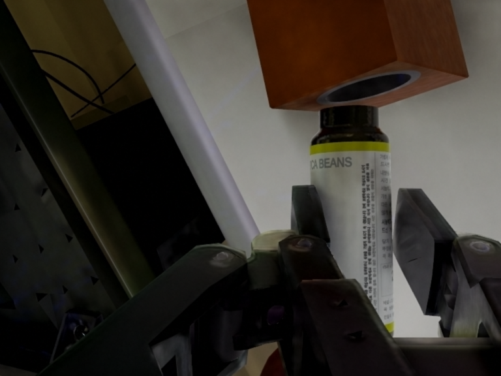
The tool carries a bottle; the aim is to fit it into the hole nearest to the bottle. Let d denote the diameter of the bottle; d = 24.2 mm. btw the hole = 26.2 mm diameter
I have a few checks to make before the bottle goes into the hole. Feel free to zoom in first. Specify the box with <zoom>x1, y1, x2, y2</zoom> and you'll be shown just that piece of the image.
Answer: <zoom>190, 0, 500, 310</zoom>
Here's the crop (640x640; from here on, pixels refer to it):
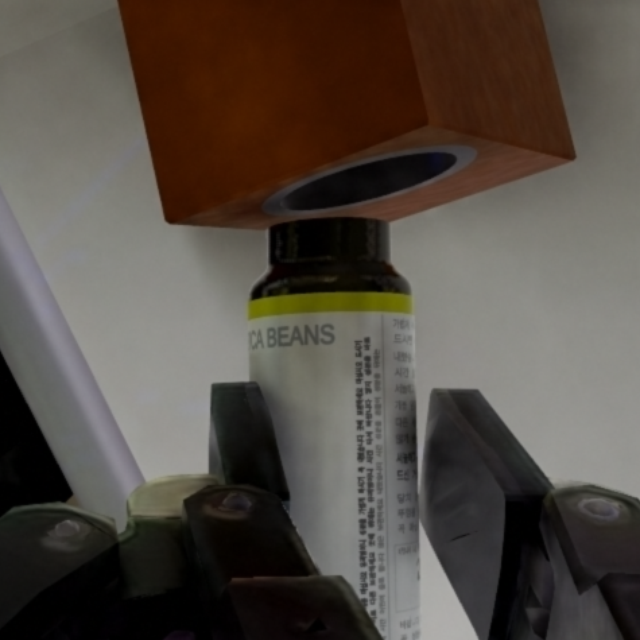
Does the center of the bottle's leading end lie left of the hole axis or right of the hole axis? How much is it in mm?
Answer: left, 7.0 mm
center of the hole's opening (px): (367, 183)
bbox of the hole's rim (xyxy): [280, 152, 456, 210]
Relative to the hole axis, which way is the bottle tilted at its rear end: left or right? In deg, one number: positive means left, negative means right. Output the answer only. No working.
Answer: +11
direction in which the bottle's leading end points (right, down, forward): [-0.02, -1.00, 0.03]
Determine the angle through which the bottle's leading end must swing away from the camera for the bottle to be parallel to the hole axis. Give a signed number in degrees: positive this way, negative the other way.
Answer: 0
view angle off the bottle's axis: 81°
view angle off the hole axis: 78°
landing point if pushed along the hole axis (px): (320, 194)
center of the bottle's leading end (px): (328, 228)
